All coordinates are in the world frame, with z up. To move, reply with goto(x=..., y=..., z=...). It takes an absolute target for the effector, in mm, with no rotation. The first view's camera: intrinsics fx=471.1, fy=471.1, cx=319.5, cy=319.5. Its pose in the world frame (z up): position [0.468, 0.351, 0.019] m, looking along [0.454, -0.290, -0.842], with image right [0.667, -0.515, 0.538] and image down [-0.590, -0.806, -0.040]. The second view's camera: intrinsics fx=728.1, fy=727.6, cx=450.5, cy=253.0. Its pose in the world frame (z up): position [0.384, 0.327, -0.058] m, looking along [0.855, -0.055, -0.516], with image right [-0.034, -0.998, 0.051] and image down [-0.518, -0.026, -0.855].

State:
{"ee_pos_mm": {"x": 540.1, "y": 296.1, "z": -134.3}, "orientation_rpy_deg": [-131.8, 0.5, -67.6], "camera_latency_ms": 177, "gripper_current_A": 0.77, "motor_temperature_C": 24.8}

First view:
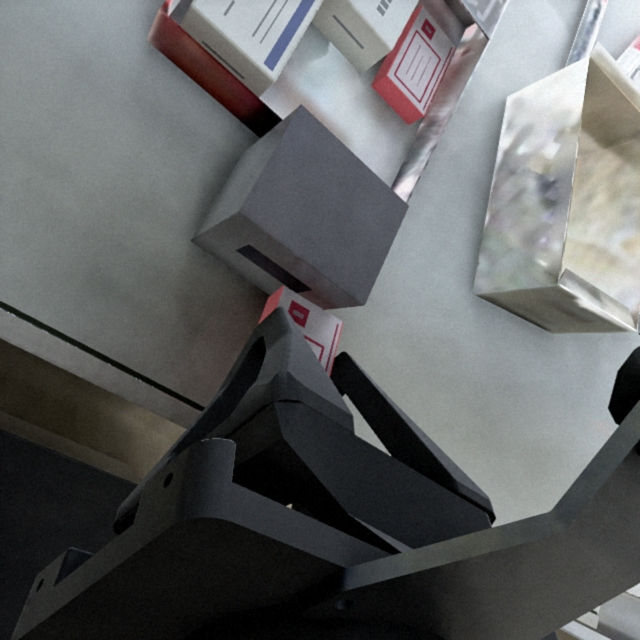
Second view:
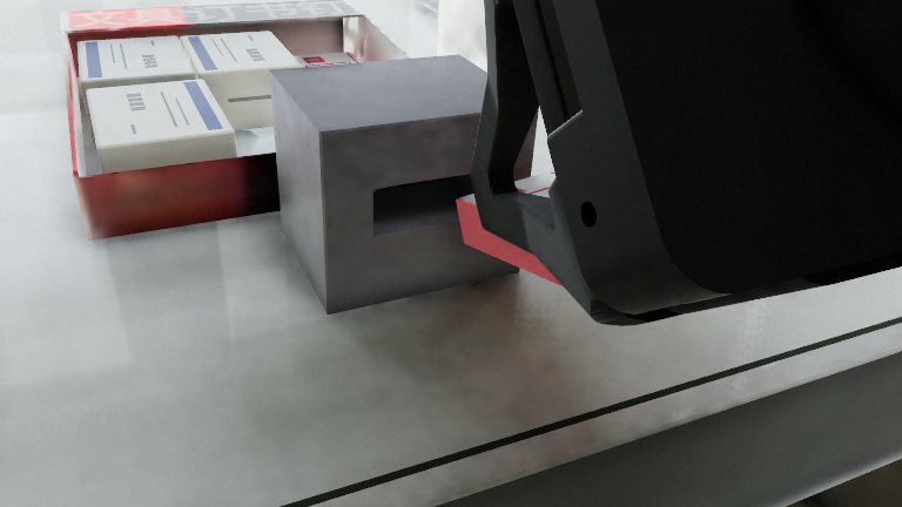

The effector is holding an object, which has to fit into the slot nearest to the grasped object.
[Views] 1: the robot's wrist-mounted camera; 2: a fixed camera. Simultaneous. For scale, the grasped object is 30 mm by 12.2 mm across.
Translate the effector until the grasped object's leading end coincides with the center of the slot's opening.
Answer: goto(x=536.8, y=317.1, z=-132.5)
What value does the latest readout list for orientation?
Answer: [-131.8, 0.5, -67.6]
